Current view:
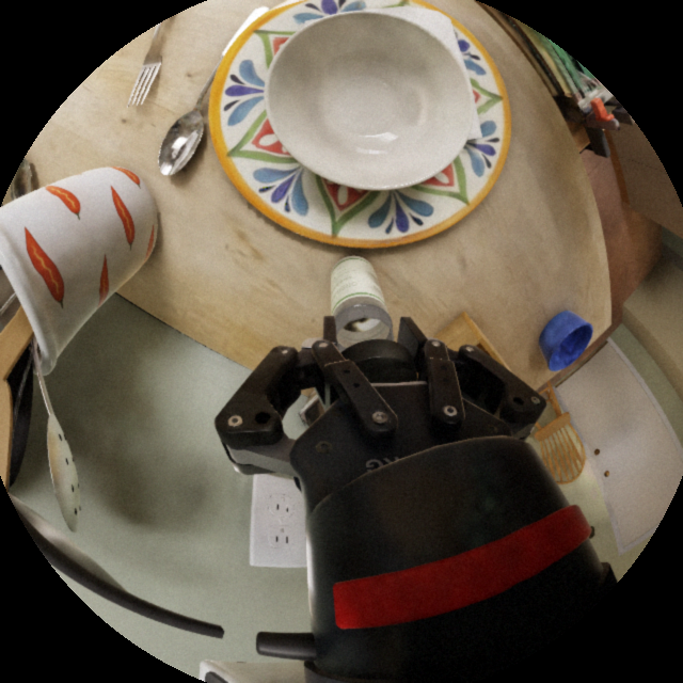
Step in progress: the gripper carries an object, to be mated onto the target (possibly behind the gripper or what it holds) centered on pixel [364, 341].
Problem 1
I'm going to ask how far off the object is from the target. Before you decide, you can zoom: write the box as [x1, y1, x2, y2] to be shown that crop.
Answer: [280, 240, 450, 410]
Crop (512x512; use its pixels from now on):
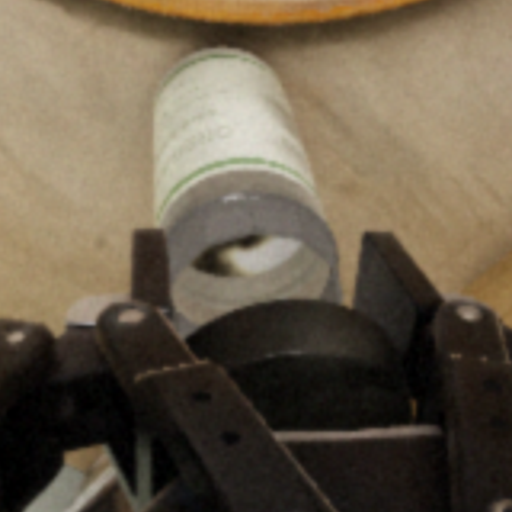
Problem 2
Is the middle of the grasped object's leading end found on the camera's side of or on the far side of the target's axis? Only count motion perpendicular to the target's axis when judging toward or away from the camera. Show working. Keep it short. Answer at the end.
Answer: Leading end at [280, 388], target at [253, 304]
Gap along the axis ≈ 32.2 mm
Pushed straight on, it lands at [260, 287]
Its miss has a component of 15.2 px towards the camera
Scale that way ≈ 3.16 px/mm
Offset = 15.2 / 3.16 = 4.8 mm
Answer: Camera's side
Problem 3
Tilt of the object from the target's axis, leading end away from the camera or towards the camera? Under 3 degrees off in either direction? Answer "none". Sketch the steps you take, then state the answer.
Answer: If it were straight, the object would be seen about 48° from end-on
It's seen about 50° from end-on
Its rear end leans 50 - 48 = 2° away from the camera, so its leading end points towards the camera
Answer: none
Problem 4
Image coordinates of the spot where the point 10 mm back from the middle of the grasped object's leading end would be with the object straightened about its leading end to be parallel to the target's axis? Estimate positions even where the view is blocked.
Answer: [287, 426]
